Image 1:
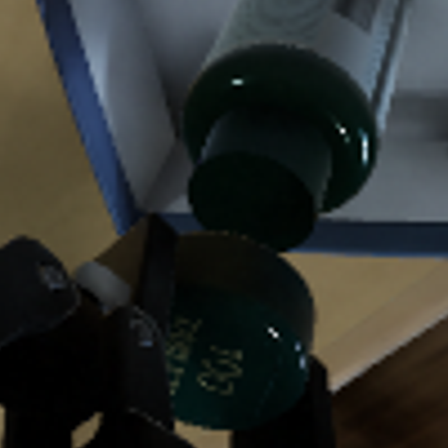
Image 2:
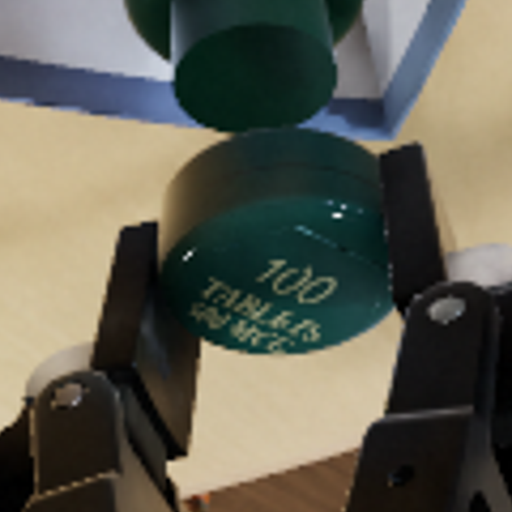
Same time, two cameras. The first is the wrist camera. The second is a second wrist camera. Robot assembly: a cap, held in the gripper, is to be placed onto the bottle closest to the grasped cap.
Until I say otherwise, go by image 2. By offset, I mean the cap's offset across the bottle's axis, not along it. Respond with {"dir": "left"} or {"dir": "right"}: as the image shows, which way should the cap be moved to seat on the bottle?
{"dir": "left"}
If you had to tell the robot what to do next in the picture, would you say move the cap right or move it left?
I'd say move it left.
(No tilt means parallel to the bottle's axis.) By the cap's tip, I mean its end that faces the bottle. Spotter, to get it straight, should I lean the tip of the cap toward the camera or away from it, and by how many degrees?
Toward the camera, 5.4°
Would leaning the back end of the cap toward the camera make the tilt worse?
Yes
